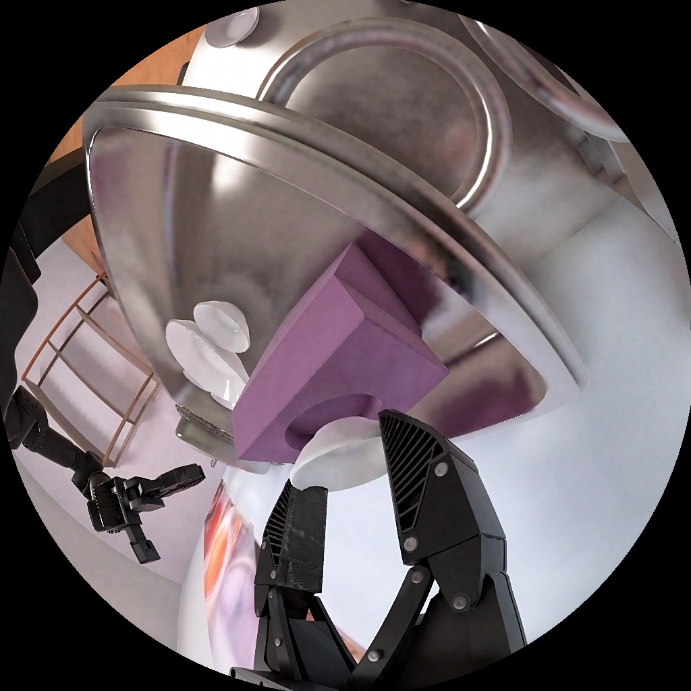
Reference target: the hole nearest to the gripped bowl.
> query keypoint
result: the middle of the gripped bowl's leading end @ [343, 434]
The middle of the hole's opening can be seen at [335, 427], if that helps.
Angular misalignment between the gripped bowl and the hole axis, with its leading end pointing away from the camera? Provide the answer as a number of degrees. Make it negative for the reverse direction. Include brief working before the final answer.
If it were straight, the gripped bowl would be seen about 66° from end-on
It's seen about 62° from end-on
Its tail end leans 66 - 62 = 4° closer to the camera, so its leading end points farther from the camera
Final answer: 4
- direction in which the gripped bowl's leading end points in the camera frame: [-0.29, -0.61, 0.74]
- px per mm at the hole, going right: 1.6
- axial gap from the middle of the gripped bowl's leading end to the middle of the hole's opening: 6.7 mm
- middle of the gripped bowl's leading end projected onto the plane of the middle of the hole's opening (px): [339, 425]
